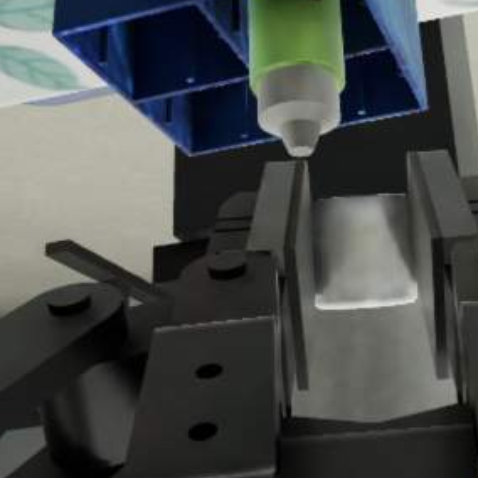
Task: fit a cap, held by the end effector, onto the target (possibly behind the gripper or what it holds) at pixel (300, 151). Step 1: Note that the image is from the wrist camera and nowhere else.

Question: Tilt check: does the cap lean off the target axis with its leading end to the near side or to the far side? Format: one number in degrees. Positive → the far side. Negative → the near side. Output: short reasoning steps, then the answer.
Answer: If it were straight, the cap would be seen about 68° from end-on
It's seen about 86° from end-on
Its rear end leans 86 - 68 = 18° to the far side, so its leading end points to the near side
Final answer: -18

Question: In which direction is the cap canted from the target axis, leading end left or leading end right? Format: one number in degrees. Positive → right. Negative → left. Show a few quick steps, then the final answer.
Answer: Leading end at (358, 198)
10 mm back along its center line: (362, 256)
If it were straight, that would be at (363, 253)
The difference has a component of 0.1 px right
At about 5.84 px/mm, that's 0.1 / 5.84 = 0.0 mm
Its rear end leans asin(0.0 / 10) = 0° that way
Final answer: 0

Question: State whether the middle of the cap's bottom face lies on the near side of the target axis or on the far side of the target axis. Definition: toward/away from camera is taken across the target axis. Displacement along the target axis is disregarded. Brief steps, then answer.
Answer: Leading end at (358, 198), target at (300, 151)
Gap along the axis ≈ 10.9 mm
Pushed straight on, it lands at (354, 142)
Its miss has a component of 5.8 px to the near side
Scale that way ≈ 2.37 px/mm
Offset = 5.8 / 2.37 = 2.4 mm
Final answer: Near side
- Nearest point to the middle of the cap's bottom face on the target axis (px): (303, 207)
